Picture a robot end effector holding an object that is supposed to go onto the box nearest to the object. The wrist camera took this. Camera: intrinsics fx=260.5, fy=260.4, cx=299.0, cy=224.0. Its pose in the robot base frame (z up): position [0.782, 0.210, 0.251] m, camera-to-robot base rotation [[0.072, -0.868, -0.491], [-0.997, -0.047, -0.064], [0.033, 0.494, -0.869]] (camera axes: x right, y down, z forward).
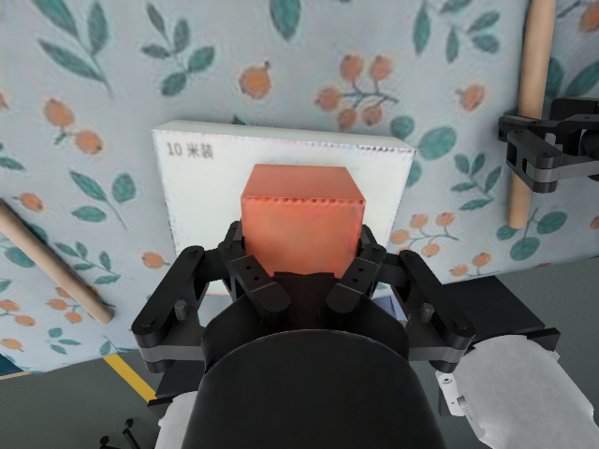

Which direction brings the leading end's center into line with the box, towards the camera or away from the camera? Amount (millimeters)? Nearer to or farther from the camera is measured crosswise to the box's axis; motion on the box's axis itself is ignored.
Away, 30 mm

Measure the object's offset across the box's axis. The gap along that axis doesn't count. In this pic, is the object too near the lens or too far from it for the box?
Too near

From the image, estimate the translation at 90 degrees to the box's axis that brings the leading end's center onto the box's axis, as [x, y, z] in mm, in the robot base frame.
[-30.5, 12.8, 0.0]

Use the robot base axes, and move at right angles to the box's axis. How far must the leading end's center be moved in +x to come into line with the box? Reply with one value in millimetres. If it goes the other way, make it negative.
-30

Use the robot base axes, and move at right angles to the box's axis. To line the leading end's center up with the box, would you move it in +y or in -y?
+y

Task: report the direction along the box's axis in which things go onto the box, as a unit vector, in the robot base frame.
[0.00, 0.00, -1.00]

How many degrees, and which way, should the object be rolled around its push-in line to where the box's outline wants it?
2° clockwise.

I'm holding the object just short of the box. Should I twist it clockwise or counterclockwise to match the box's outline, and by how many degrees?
Clockwise, 2 degrees.

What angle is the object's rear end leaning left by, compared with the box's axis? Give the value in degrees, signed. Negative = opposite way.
0
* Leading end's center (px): [298, 203]
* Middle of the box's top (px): [282, 232]
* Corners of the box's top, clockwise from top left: [149, 128], [417, 148], [371, 302], [181, 295]
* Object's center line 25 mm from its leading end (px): [299, 217]
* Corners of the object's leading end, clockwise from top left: [254, 163], [346, 166], [336, 238], [257, 236]
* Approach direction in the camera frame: [-0.03, -0.49, 0.87]
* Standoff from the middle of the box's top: 1 mm
